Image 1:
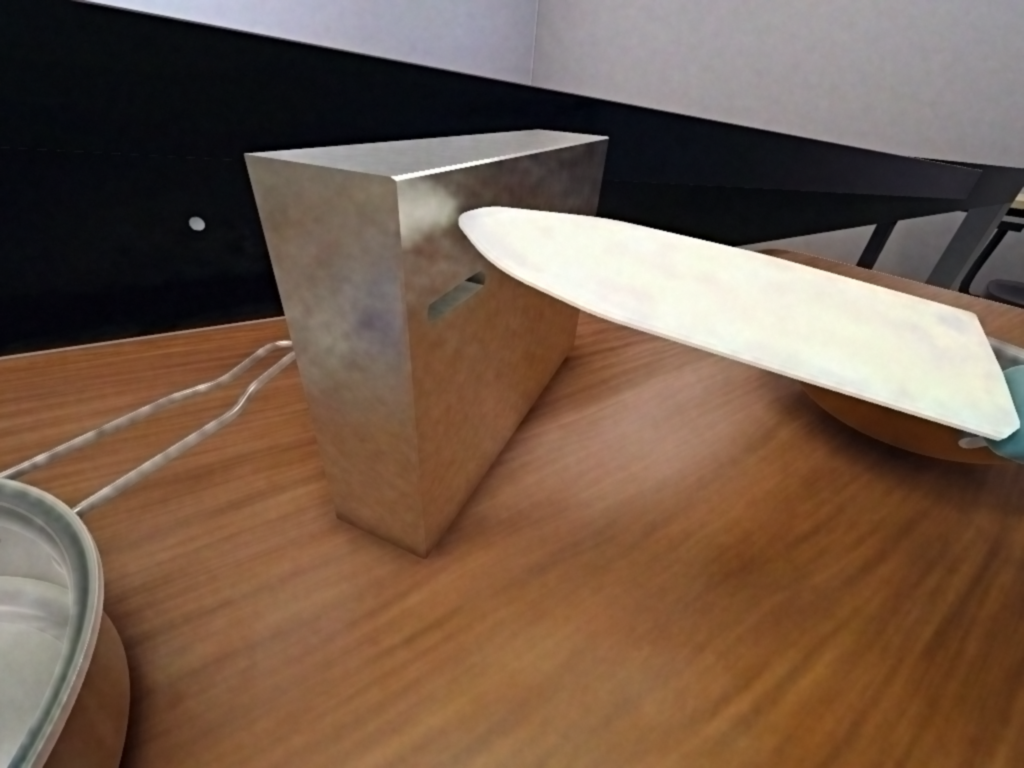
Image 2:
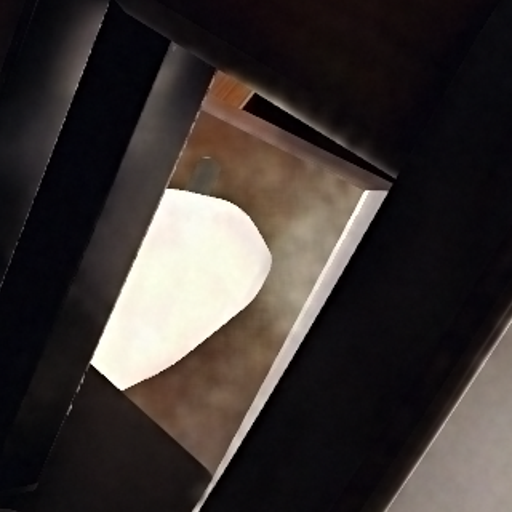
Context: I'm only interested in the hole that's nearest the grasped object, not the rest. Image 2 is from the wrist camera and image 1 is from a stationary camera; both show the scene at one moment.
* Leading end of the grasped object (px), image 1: (460, 217)
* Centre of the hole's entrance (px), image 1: (459, 294)
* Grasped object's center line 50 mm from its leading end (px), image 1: (764, 317)
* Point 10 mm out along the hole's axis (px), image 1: (508, 306)
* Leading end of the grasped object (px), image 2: (267, 263)
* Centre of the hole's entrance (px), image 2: (181, 226)
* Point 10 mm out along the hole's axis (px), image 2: (153, 227)
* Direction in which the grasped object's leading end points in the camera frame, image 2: [0.66, -0.11, 0.75]
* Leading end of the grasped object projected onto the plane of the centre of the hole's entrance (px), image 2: (270, 263)
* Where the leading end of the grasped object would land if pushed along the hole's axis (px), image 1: (454, 216)
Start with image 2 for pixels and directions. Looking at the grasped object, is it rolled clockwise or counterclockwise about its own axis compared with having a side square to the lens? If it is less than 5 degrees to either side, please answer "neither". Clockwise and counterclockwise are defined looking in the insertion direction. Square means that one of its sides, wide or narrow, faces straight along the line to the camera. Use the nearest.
Clockwise
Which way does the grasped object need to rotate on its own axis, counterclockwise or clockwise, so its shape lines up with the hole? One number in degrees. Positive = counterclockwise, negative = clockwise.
-18
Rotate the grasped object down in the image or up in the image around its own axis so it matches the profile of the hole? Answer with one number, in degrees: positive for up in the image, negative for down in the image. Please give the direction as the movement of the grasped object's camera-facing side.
-18
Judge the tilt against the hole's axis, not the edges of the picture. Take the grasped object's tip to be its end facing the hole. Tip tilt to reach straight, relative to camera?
12° away from the camera.
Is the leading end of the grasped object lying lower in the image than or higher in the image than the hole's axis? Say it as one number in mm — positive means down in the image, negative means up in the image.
6
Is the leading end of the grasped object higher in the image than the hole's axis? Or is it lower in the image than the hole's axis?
Lower
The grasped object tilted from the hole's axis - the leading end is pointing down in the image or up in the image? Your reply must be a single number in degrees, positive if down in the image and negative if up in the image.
-1
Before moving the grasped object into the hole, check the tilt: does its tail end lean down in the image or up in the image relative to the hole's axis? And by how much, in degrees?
Down, 1 degree
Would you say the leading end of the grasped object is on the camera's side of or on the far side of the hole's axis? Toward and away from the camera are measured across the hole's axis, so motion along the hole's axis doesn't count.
Camera's side
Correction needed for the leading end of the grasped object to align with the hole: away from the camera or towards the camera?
Away
